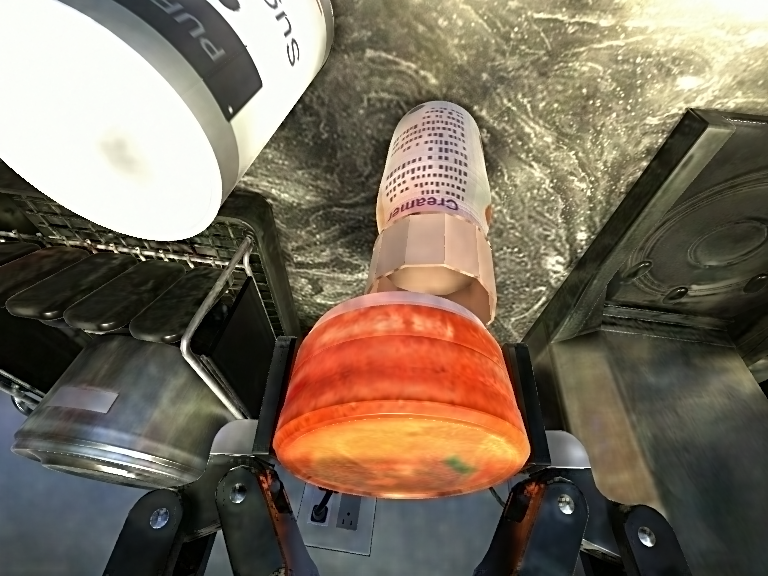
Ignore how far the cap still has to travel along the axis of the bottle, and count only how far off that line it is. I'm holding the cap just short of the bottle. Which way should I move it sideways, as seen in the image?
Right.
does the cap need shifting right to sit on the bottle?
yes
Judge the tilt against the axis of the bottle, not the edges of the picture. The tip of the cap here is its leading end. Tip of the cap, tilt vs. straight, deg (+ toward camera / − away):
-4°
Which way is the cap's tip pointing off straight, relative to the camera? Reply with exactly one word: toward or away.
away
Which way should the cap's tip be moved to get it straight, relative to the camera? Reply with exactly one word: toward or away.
toward
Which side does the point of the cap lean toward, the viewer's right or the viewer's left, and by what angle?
The viewer's left, 6°
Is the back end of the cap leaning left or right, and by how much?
Right, 6°
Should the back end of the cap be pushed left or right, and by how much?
Left, 6°
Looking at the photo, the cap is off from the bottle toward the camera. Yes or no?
Yes
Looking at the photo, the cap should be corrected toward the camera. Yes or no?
No
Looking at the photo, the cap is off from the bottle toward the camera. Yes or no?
Yes
